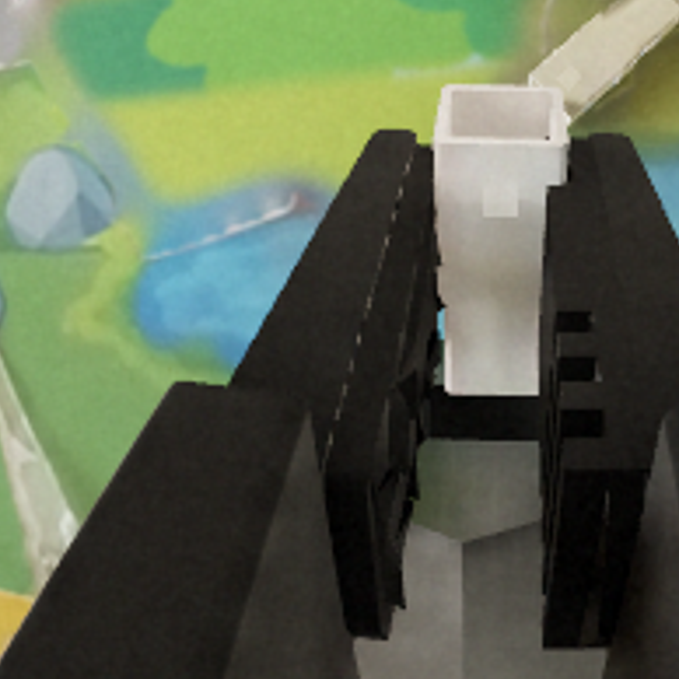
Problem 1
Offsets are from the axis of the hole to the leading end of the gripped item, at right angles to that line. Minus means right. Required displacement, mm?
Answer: 2 mm
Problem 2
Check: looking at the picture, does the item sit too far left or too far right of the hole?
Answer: Too far right
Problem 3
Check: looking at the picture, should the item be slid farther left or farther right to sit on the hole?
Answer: Farther left
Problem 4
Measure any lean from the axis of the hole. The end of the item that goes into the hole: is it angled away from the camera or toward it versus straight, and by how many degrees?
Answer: Away from the camera, 22°
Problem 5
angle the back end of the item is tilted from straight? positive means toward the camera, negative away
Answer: +22°
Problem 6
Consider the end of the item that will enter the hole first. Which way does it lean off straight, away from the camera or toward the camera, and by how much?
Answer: Away from the camera, 22°
